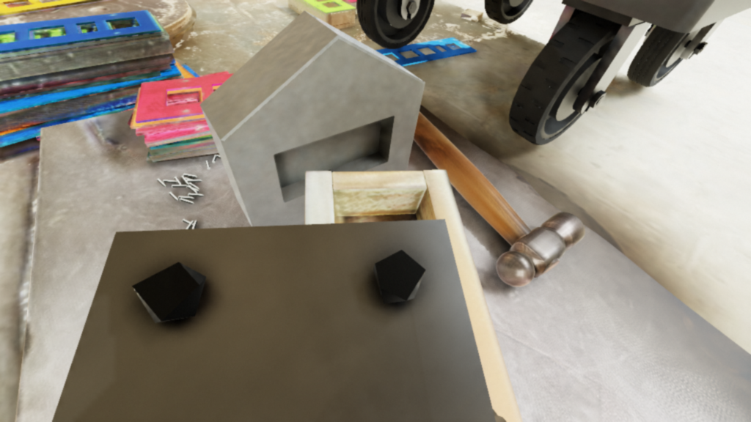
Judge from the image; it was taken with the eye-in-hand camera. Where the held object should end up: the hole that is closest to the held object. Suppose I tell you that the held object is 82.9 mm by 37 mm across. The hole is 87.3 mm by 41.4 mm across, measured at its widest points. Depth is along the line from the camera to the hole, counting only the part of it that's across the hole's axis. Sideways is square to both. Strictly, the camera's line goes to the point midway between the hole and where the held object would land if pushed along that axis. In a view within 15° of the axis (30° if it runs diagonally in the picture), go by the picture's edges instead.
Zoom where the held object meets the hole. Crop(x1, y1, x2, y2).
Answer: crop(220, 50, 490, 320)
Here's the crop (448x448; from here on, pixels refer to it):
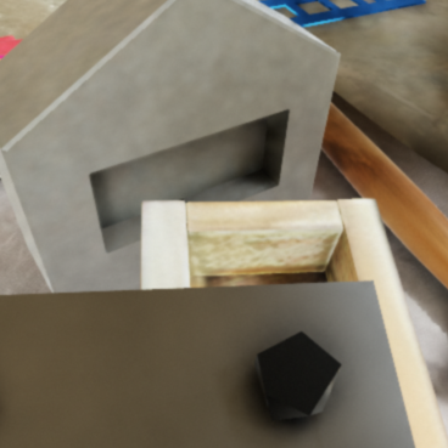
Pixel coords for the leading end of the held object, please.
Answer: (256, 230)
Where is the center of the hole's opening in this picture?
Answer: (199, 180)
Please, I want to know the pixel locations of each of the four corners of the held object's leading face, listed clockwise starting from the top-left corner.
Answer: (140, 199), (376, 197), (348, 254), (147, 260)
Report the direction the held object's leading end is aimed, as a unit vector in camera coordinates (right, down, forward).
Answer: [-0.12, -0.85, 0.52]
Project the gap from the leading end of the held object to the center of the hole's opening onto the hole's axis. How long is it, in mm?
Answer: 36 mm
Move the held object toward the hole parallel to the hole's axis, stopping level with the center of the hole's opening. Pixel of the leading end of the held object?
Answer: (207, 175)
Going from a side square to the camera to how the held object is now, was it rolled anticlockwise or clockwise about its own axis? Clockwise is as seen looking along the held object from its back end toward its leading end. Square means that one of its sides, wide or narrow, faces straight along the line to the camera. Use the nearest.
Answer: Clockwise
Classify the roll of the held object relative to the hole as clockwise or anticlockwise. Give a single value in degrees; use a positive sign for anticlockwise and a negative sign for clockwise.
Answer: 0
